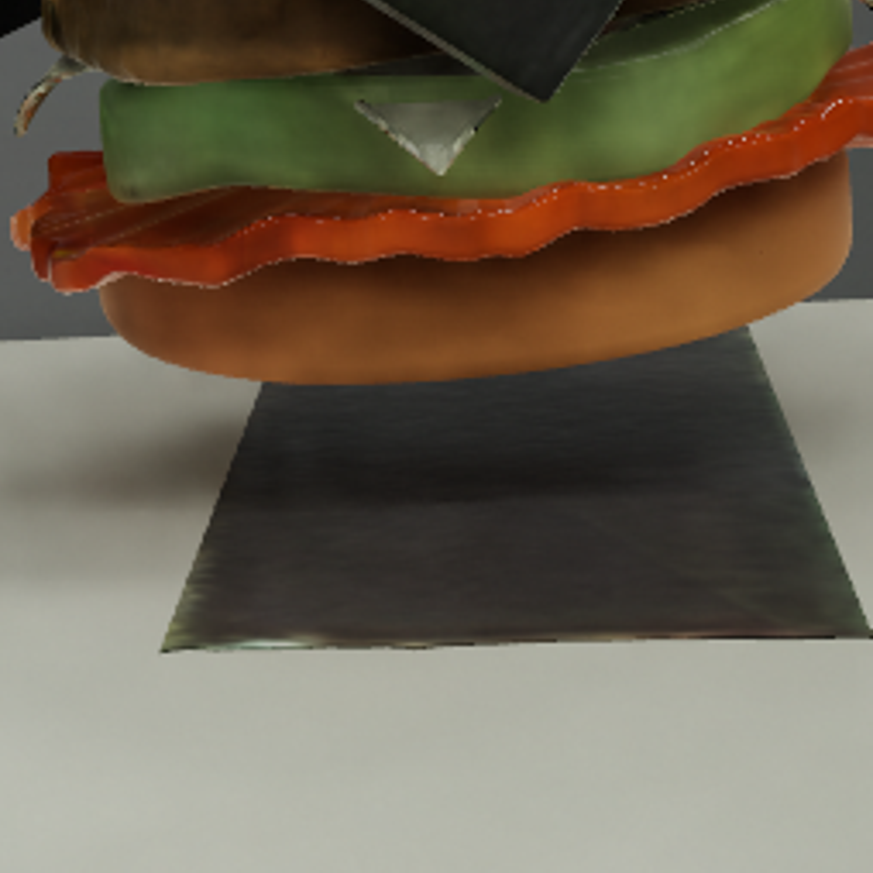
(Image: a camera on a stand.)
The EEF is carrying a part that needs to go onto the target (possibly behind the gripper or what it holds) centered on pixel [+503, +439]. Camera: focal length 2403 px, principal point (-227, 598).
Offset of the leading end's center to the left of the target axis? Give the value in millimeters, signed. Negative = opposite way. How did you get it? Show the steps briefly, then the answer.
Leading end at (461, 284), target at (503, 439)
Gap along the axis ≈ 14.3 mm
Pushed straight on, it lands at (467, 427)
Its miss has a component of 35.5 px left
Scale that way ≈ 10.73 px/mm
Offset = 35.5 / 10.73 = 3.3 mm
Final answer: 3.3

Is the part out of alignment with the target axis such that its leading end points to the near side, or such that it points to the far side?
Far side

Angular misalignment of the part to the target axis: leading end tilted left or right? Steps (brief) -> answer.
Leading end at (461, 284)
20 mm back along its center line: (445, 77)
If it were straight, that would be at (453, 75)
The difference has a component of 8.8 px left
At about 11.09 px/mm, that's 8.8 / 11.09 = 0.8 mm
Its back end leans asin(0.8 / 20) = 2° that way, so its leading end points right
Final answer: Right

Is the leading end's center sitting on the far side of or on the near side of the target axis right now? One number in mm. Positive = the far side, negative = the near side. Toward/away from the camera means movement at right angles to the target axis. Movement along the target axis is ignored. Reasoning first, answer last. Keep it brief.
Leading end at (461, 284), target at (503, 439)
Gap along the axis ≈ 14.3 mm
Pushed straight on, it lands at (467, 427)
Its miss has a component of 14.0 px to the far side
Scale that way ≈ 2.71 px/mm
Offset = 14.0 / 2.71 = 5.2 mm
Final answer: 5.2
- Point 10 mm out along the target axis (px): (499, 338)
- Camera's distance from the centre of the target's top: 24.2 cm
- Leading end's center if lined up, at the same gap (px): (498, 293)
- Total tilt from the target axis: 3°
